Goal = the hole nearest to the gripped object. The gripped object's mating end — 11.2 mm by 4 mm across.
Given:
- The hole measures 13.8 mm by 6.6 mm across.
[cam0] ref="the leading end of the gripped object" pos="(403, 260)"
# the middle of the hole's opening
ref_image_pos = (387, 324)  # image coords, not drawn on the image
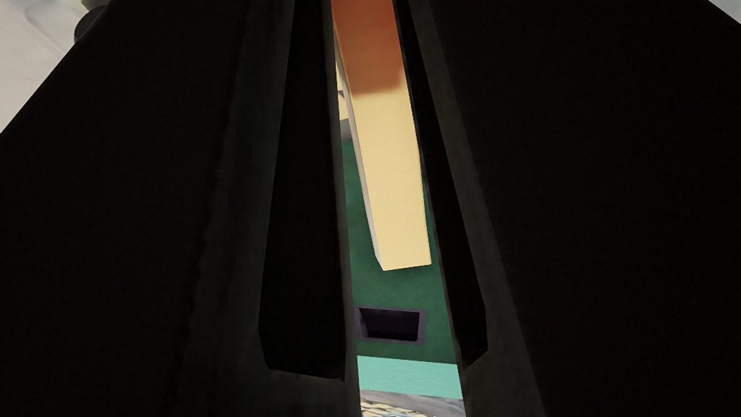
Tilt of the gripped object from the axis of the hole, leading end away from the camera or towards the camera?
Towards

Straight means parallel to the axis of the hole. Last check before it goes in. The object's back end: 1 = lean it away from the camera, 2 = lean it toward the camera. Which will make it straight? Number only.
2

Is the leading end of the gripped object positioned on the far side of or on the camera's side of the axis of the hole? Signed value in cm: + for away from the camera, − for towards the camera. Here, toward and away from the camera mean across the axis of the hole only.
0.71

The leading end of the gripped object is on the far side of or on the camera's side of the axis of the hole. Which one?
Far side

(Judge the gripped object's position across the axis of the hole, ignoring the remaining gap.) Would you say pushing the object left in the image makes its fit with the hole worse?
No

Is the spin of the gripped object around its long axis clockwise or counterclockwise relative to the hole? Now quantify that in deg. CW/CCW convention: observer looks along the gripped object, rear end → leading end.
12° counterclockwise

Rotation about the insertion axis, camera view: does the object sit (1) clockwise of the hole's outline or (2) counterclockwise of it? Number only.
2

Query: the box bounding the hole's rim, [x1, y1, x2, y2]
[358, 307, 419, 341]

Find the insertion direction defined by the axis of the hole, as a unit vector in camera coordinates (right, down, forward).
[0.13, 0.48, 0.87]

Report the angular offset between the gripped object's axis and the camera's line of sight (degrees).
31

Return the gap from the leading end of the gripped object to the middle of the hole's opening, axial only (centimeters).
1.49

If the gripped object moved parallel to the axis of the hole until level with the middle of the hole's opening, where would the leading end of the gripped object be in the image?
(408, 287)
